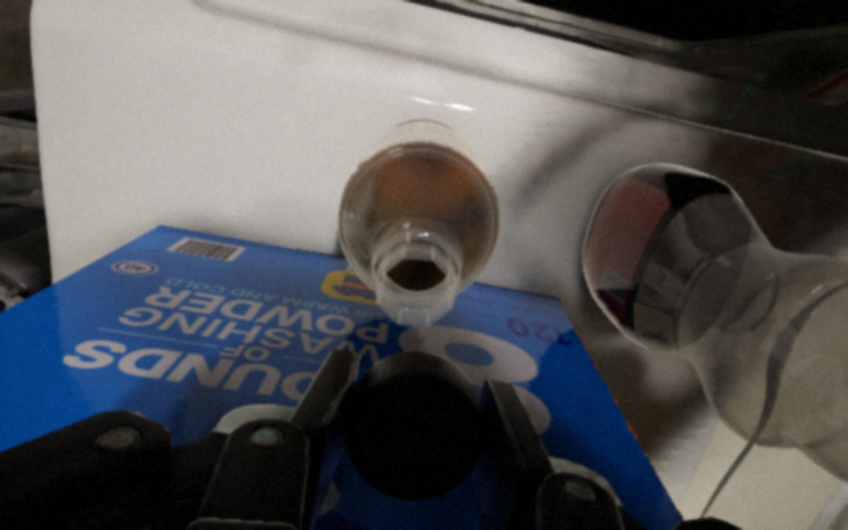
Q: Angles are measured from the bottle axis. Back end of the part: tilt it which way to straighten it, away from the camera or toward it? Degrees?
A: Away from the camera, 12°
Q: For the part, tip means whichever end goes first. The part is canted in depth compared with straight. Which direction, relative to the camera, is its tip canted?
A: Away from the camera
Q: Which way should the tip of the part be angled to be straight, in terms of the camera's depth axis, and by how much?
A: Toward the camera, 12°
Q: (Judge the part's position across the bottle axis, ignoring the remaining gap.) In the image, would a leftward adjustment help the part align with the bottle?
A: Yes
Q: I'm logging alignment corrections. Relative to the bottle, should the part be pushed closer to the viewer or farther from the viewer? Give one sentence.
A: It should be pushed closer to the viewer.
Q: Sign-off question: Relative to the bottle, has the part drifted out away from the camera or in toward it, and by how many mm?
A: Out away from the camera, 14.2 mm
